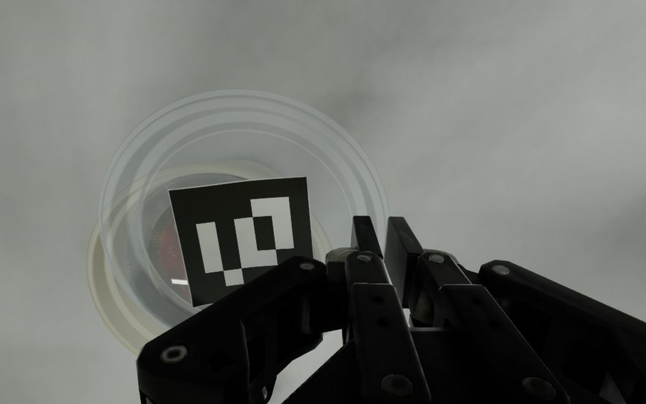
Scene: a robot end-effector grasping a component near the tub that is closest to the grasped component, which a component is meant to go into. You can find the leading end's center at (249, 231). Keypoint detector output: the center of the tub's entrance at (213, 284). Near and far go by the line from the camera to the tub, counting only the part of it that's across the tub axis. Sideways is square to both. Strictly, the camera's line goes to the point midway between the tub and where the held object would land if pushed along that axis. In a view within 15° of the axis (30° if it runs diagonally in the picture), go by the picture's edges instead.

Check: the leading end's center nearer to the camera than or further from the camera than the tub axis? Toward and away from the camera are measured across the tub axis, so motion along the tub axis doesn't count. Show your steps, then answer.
Leading end at (249, 231), tub at (213, 284)
Gap along the axis ≈ 2.6 mm
Pushed straight in, it lands at (250, 229)
Its miss has a component of 64.9 px nearer to the camera
Scale that way ≈ 1.98 px/mm
Offset = 64.9 / 1.98 = 32.8 mm
Answer: Nearer

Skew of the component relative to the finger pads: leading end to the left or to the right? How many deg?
Left, 1°

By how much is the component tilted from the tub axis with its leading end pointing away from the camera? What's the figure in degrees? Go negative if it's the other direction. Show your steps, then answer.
Leading end at (249, 231)
10 mm back along its center line: (246, 241)
If it were straight, that would be at (246, 240)
The difference has a component of 0.5 px further from the camera
At about 2.21 px/mm, that's 0.5 / 2.21 = 0.2 mm
Its tail end leans asin(0.2 / 10) = 1° that way, so its leading end points nearer to the camera
Answer: -1

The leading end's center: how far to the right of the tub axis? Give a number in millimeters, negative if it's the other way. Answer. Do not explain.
6.3

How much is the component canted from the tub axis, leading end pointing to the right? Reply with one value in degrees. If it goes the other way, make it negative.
-1

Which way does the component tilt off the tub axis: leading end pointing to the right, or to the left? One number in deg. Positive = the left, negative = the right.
1

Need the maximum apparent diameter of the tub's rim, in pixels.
240 px

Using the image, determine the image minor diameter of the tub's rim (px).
204 px

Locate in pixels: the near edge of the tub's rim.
(253, 180)

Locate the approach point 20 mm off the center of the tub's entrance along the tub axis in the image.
(202, 309)

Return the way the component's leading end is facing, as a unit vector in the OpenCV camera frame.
[-0.04, -0.36, 0.93]

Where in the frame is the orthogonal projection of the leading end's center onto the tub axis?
(212, 287)
